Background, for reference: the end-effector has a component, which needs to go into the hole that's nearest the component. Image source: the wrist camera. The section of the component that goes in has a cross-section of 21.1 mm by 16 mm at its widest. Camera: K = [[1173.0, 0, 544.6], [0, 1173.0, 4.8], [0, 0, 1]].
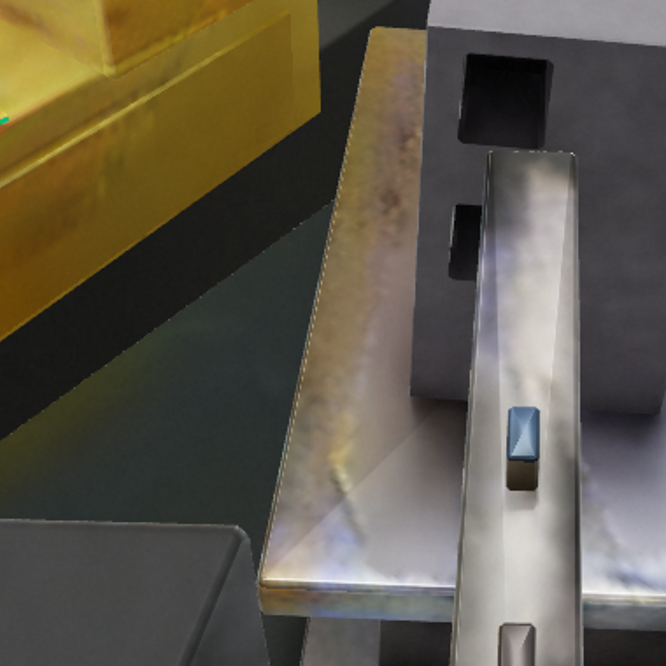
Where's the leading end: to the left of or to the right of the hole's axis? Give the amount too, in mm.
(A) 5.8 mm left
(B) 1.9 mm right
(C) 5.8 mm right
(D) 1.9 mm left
C

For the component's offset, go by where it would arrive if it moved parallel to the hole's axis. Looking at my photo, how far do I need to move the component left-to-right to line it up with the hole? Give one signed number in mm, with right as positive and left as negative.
-5.8 mm

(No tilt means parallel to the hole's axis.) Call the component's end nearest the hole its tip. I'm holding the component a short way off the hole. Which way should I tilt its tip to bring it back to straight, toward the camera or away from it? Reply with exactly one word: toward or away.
away

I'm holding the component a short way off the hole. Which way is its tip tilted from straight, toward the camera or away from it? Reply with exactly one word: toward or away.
toward

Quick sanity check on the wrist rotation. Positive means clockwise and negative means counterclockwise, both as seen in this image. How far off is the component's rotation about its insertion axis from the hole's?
-4°

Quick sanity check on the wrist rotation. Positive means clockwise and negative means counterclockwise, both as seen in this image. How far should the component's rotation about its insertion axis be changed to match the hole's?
4°

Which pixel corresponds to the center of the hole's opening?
(504, 102)

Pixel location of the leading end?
(530, 187)

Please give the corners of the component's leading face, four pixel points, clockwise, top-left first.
(486, 146), (577, 148), (572, 227), (486, 224)

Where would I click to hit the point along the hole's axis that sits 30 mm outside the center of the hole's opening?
(497, 207)

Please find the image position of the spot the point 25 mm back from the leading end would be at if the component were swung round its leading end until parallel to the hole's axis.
(526, 292)

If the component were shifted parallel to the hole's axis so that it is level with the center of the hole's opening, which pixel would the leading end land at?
(533, 103)
